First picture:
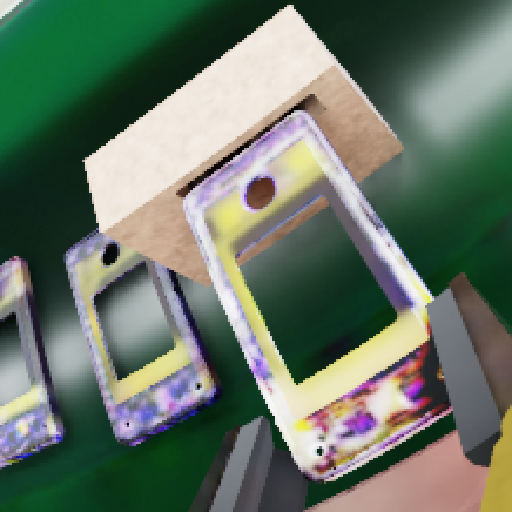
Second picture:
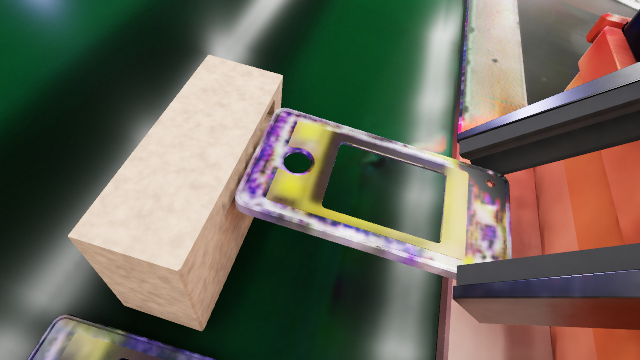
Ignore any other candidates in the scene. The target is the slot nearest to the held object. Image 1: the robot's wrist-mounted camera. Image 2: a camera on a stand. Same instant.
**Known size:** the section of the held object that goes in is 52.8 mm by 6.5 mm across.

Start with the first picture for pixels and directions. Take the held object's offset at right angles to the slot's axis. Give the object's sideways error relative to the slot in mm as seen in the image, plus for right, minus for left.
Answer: -2.8 mm
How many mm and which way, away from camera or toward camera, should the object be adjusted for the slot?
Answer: 2.8 mm away from the camera.
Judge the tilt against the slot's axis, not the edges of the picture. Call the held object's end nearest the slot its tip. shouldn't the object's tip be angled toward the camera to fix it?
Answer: no
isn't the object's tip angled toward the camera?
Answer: yes
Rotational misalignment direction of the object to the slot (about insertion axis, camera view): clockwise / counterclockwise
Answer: counterclockwise
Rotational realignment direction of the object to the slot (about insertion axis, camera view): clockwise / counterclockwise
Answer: clockwise
